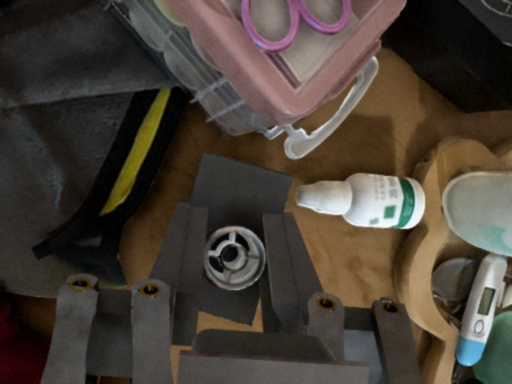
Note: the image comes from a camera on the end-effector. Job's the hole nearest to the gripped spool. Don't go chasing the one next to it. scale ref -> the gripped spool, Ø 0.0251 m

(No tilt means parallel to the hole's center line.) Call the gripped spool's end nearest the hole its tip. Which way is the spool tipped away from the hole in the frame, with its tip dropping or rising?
dropping
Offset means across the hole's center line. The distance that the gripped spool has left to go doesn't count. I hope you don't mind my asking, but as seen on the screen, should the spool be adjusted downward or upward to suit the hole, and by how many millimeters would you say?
Downward, 4 mm
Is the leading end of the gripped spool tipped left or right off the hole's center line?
left
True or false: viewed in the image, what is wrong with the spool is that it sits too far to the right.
True
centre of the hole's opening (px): (226, 260)
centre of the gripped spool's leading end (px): (228, 252)
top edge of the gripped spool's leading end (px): (228, 224)
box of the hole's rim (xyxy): [198, 231, 254, 288]
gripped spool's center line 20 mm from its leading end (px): (231, 255)
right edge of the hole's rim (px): (254, 260)
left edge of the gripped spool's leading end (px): (200, 252)
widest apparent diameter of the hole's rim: 56 px
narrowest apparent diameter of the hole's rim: 56 px
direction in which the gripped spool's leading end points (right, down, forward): [-0.12, 0.06, 0.99]
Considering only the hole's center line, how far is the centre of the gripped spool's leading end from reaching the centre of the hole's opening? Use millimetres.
Can't tell exactly from nearly end-on: probably 0 to 15 mm. A look from the side would settle it.
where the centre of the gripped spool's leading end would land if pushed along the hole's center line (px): (229, 251)
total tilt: 10 degrees
